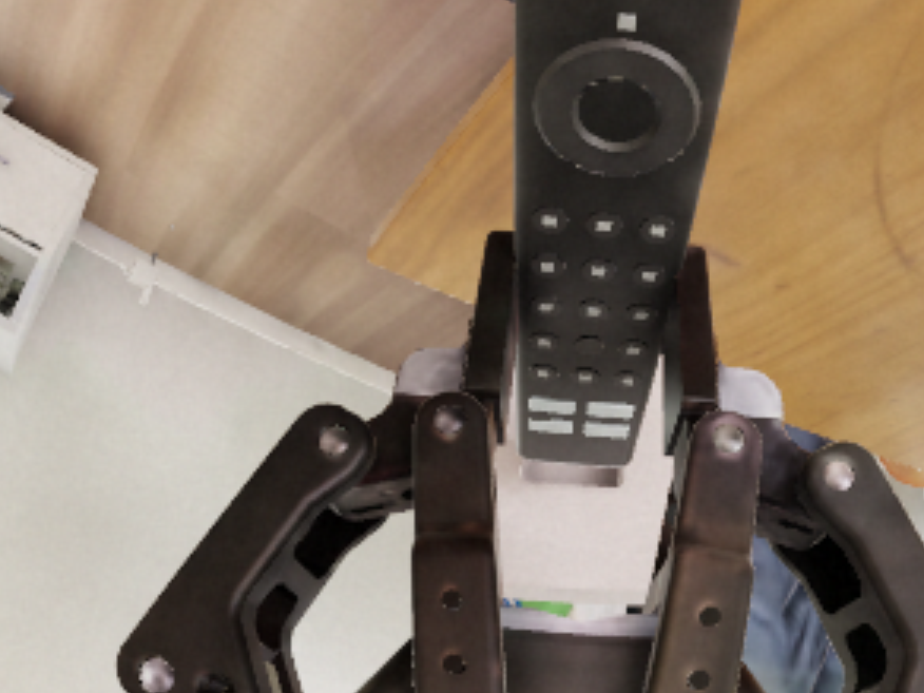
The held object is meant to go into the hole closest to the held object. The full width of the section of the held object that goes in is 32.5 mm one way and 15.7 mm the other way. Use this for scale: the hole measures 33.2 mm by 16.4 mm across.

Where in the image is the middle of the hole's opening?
[573, 461]

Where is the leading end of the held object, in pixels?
[575, 444]

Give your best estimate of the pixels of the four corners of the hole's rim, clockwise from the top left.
[523, 434], [624, 440], [623, 488], [519, 481]

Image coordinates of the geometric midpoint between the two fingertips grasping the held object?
[596, 263]

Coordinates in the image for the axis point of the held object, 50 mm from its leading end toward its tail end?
[589, 340]

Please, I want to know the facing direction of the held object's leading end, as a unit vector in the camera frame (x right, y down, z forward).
[-0.04, 0.69, 0.72]

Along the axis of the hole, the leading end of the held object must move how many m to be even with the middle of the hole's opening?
Unclear from this far: probably 0.0230 to 0.0480 m. A closer look would settle it.

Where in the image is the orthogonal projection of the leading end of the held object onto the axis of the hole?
[578, 430]

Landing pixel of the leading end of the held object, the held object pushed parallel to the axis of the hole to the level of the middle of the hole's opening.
[570, 474]

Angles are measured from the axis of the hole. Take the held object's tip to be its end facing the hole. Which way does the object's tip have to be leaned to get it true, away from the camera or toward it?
Away

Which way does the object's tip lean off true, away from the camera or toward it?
Toward

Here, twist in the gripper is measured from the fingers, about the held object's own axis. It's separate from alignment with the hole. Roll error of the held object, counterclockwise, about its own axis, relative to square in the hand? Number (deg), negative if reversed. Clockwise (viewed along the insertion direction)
0

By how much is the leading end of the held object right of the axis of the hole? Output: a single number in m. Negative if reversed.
-0.0001

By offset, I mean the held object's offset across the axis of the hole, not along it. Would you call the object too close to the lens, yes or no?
Yes

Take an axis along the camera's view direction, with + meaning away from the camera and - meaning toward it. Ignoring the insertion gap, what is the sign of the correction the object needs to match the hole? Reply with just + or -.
+
